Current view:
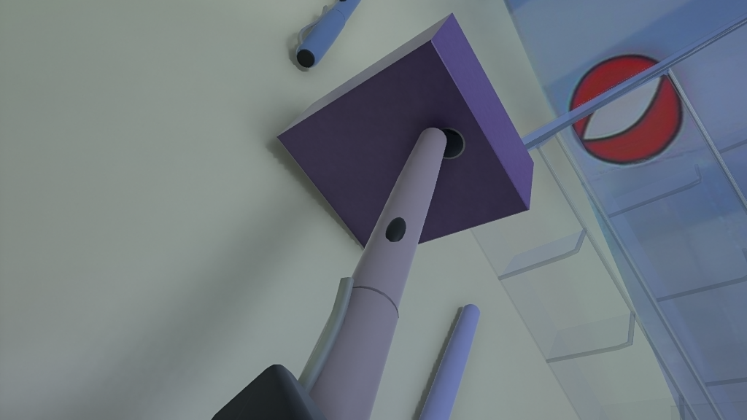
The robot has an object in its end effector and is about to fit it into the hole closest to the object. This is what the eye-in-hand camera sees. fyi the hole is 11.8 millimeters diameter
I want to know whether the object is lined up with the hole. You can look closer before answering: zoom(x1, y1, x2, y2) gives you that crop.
zoom(370, 70, 480, 180)
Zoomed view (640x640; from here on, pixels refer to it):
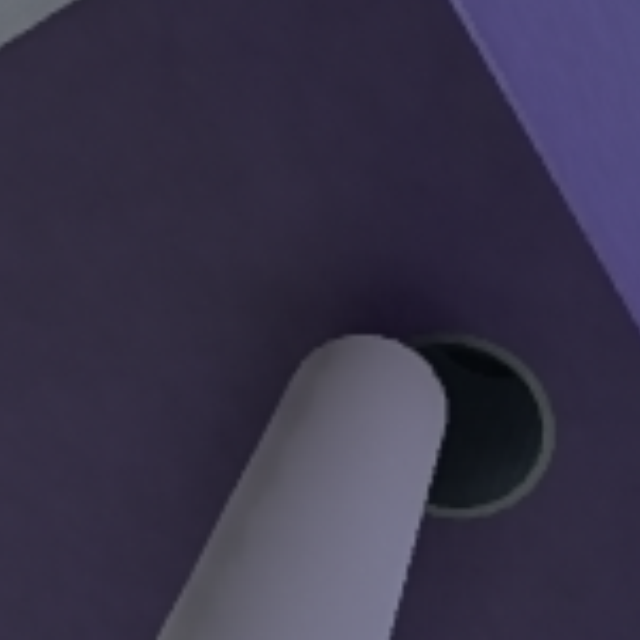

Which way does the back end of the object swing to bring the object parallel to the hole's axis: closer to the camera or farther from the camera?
farther

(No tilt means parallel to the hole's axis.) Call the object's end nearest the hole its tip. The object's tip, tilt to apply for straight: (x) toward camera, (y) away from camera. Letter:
x
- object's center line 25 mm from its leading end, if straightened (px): (271, 603)
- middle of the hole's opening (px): (450, 427)
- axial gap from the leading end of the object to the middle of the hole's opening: 2.9 mm

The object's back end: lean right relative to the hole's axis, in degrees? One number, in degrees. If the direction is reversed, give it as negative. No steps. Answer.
2

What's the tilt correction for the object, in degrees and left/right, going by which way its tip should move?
2° right
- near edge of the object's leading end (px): (399, 331)
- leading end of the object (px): (371, 395)
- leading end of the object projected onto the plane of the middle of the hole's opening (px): (381, 374)

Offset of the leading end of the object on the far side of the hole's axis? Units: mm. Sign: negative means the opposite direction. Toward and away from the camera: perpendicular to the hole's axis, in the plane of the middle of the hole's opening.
-1.5

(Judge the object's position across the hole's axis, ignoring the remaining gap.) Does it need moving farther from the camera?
Yes.
